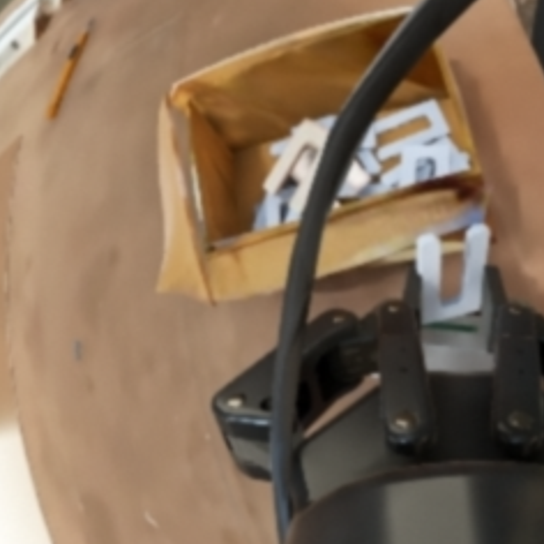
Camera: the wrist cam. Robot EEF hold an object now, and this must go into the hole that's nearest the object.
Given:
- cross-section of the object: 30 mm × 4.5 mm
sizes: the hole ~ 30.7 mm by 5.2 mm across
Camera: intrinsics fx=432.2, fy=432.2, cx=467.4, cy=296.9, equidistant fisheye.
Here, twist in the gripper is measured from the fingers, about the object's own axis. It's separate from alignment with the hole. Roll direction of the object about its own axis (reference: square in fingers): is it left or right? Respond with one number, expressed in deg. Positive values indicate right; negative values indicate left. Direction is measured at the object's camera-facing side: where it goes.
21
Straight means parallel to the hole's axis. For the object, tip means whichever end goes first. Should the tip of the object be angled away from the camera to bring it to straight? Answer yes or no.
no
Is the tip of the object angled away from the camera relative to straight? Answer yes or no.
yes
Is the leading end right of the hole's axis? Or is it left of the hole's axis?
Right
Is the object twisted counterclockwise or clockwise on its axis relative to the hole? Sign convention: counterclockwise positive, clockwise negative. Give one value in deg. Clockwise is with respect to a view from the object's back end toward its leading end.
28
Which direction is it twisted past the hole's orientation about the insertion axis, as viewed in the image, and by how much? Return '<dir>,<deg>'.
counterclockwise,28
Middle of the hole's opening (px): (440, 326)
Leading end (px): (449, 314)
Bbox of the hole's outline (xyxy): [409, 320, 472, 331]
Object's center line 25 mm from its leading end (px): (451, 277)
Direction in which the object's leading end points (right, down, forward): [-0.07, 0.68, 0.73]
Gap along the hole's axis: 10.1 mm
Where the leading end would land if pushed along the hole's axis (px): (448, 332)
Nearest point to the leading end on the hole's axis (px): (441, 308)
